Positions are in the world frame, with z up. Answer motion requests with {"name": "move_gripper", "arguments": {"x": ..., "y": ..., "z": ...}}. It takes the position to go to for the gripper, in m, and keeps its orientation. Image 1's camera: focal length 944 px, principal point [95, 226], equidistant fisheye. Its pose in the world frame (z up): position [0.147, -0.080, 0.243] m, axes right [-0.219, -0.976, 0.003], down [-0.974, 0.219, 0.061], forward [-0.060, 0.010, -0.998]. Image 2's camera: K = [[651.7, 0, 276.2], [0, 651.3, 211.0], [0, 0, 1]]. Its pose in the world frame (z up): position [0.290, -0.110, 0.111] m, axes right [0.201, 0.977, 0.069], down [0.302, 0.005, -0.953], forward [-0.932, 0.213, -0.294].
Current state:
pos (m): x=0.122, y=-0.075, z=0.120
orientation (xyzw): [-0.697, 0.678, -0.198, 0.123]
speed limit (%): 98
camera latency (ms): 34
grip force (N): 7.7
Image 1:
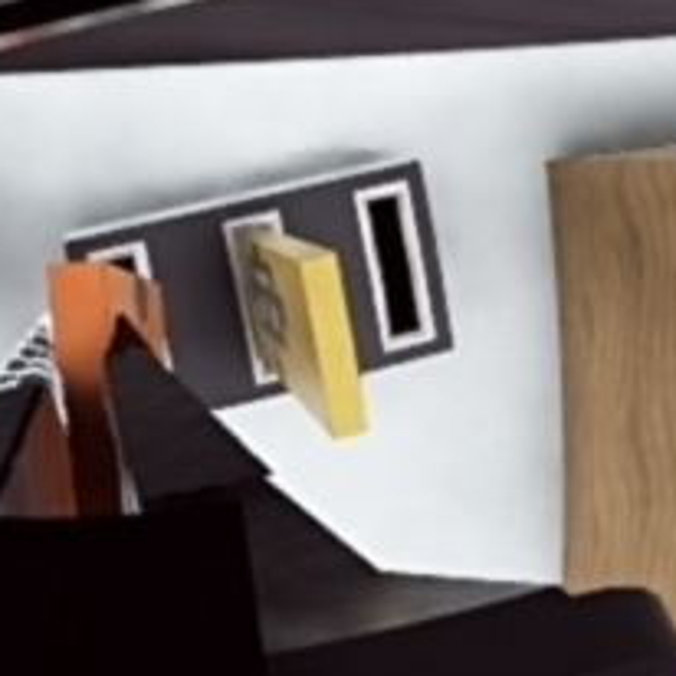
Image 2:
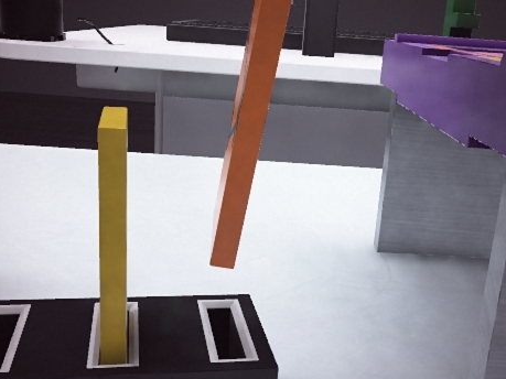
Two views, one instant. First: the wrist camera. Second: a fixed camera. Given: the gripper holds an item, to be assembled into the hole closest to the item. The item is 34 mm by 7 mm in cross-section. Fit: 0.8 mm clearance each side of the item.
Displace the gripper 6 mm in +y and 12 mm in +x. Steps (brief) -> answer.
Now at x=0.122, y=-0.075, z=0.120
Move by x=0.012, y=0.006, z=0.000
x: 0.122 + 0.012 = 0.134
y: -0.075 + 0.006 = -0.069
z: 0.120 + 0.000 = 0.120
Answer: {"name": "move_gripper", "arguments": {"x": 0.134, "y": -0.069, "z": 0.120}}
